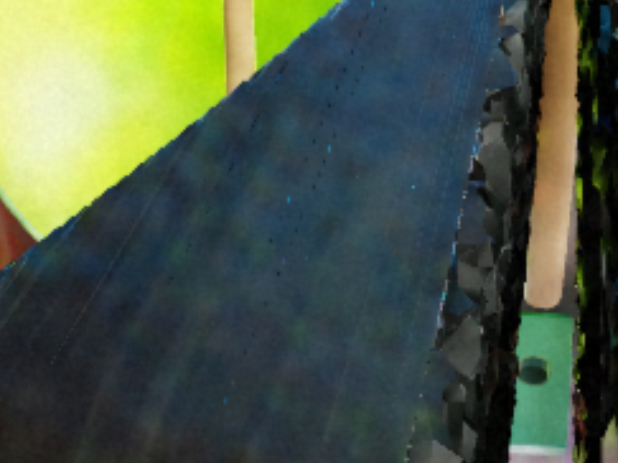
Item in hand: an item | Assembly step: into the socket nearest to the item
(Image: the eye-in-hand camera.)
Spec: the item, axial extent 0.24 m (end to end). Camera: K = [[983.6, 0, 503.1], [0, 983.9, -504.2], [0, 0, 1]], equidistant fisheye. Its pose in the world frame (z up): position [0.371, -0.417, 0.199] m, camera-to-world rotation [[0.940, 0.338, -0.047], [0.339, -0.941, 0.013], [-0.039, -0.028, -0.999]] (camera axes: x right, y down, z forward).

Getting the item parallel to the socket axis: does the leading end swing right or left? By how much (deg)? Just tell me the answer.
1° left
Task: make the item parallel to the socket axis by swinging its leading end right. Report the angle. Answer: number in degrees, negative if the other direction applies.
-1
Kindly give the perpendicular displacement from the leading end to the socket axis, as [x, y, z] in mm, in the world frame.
[0.6, 1.6, -2.6]
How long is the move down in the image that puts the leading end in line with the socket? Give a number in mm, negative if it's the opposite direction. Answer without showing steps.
-3
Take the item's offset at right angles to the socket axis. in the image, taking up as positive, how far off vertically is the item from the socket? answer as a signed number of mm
-3 mm
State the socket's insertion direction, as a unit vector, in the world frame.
[0.27, -0.84, -0.47]
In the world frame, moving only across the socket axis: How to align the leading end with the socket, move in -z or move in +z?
-z
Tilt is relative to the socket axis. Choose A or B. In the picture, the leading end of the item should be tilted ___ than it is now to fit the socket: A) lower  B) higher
B
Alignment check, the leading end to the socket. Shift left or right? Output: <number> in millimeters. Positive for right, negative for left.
1
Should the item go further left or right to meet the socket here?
right
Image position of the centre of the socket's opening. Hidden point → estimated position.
(533, 370)
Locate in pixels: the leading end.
(543, 292)
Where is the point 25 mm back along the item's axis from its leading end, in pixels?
(547, 227)
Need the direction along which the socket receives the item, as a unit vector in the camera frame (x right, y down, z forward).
[-0.01, 0.90, 0.44]
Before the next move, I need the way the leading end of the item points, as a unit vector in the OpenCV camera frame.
[0.00, 0.95, 0.30]
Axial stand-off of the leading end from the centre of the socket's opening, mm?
Unclear when looking along the axis: about 66 to 94 mm. A side view would help.
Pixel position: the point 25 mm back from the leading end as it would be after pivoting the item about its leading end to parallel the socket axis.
(549, 247)
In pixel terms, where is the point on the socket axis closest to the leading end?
(549, 278)
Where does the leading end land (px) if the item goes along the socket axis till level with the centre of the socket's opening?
(528, 381)
